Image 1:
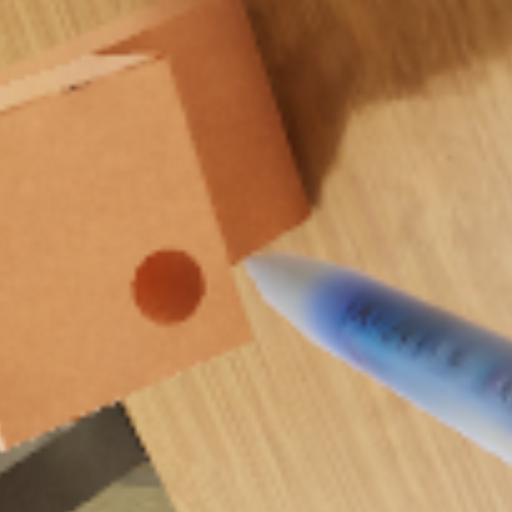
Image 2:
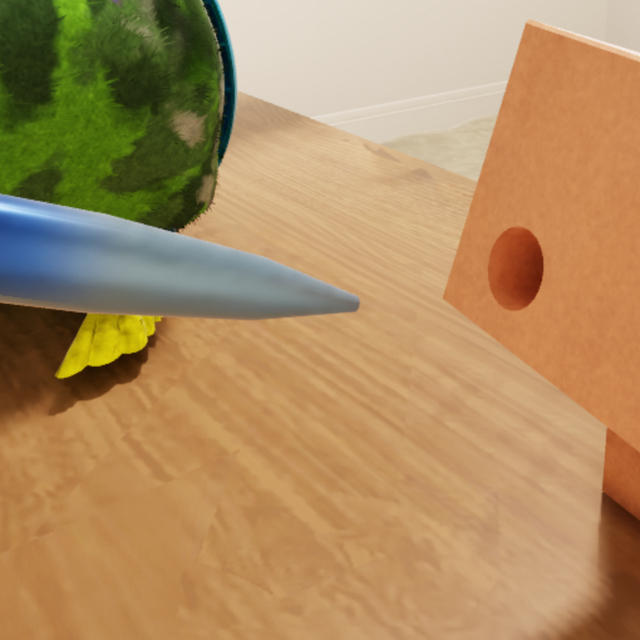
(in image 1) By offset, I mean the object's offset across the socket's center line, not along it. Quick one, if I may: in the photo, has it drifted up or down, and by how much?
Up, 7.3 mm
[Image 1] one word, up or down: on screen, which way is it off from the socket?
up
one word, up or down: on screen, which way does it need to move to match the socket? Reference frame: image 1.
down
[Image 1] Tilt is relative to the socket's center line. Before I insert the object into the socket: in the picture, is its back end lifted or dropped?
Dropped
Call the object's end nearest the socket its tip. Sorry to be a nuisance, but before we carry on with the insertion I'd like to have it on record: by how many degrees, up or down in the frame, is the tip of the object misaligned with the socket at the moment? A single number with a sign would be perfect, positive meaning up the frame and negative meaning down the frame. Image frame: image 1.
+4°
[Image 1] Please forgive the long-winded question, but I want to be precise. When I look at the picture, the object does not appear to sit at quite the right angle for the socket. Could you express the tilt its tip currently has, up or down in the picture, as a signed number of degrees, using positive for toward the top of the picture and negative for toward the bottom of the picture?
+4°
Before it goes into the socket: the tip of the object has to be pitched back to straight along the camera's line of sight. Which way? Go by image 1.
Toward the lens
